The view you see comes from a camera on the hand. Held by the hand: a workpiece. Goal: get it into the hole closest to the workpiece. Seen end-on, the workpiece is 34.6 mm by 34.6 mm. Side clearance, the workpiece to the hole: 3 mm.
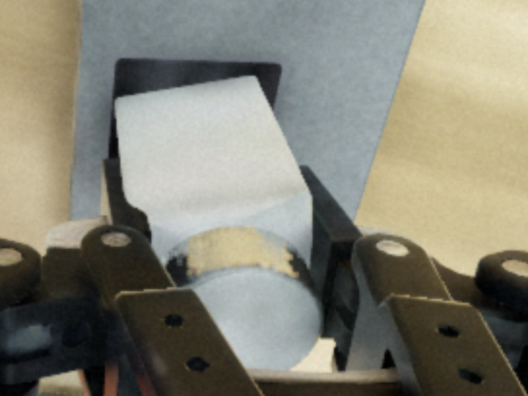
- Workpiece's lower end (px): (190, 143)
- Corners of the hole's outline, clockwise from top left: (115, 57), (283, 63), (253, 196), (105, 192)
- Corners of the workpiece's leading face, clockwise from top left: (113, 96), (255, 72), (262, 187), (133, 206)
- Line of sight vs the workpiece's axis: 33 degrees
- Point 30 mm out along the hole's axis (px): (206, 203)
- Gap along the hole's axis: 2.2 mm
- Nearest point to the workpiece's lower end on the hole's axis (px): (190, 136)
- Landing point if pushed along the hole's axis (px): (189, 139)

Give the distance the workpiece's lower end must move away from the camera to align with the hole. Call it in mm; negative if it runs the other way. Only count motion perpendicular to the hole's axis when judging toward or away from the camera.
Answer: -2.3

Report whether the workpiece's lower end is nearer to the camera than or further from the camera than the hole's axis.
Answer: Further

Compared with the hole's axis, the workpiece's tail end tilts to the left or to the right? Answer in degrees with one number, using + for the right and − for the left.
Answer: 0

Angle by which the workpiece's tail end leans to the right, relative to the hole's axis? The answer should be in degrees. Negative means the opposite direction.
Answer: 0

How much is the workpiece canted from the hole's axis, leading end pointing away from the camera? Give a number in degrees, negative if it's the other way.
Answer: 1

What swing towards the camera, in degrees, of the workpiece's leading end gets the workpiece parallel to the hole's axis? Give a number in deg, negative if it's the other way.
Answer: 1

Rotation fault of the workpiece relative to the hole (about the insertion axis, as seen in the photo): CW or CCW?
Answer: CCW

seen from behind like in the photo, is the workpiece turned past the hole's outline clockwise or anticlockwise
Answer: anticlockwise

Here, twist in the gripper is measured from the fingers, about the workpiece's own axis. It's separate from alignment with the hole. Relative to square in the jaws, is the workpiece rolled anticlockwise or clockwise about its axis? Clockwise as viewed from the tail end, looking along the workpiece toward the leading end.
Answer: Anticlockwise
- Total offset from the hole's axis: 2.3 mm
